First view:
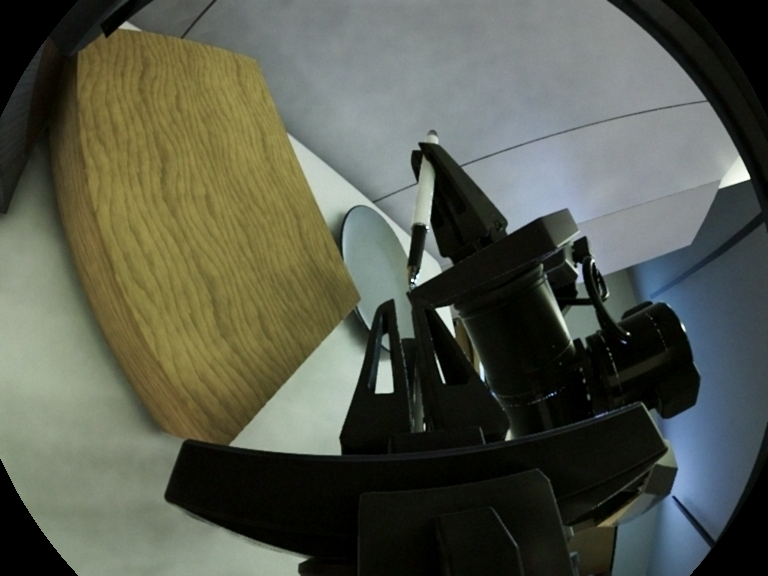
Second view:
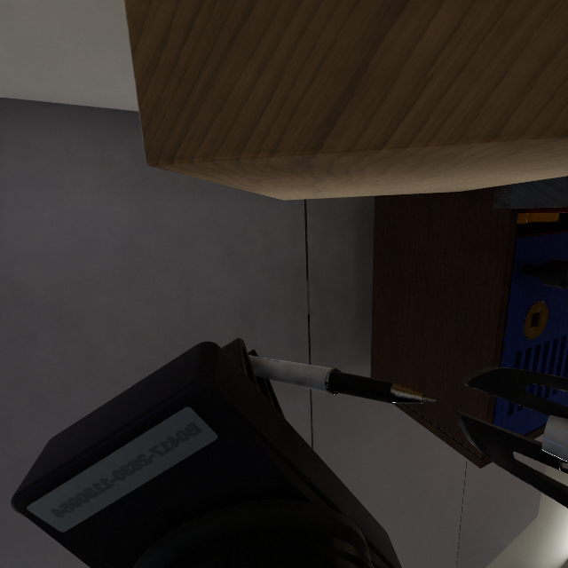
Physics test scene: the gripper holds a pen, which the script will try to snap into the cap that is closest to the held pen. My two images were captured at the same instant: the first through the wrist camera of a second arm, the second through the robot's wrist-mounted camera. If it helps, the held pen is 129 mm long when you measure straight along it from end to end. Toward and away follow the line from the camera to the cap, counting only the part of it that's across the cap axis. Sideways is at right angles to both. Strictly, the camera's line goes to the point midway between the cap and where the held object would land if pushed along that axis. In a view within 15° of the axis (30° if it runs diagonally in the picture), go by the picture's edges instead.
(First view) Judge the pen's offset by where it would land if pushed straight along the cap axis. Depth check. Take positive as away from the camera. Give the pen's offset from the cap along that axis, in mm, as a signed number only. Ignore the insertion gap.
+4.1
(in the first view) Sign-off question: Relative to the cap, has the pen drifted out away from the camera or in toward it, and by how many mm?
Out away from the camera, 4.1 mm
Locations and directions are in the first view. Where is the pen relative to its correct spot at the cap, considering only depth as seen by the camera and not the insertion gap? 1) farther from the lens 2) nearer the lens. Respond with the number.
1
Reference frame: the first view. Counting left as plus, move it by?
2.5 mm
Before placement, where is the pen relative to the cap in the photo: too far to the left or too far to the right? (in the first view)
It's too far to the right.
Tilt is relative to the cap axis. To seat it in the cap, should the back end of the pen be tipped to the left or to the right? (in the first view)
left
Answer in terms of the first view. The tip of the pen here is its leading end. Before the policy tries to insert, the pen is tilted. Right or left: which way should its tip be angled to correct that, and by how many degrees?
Right, 12.1 degrees
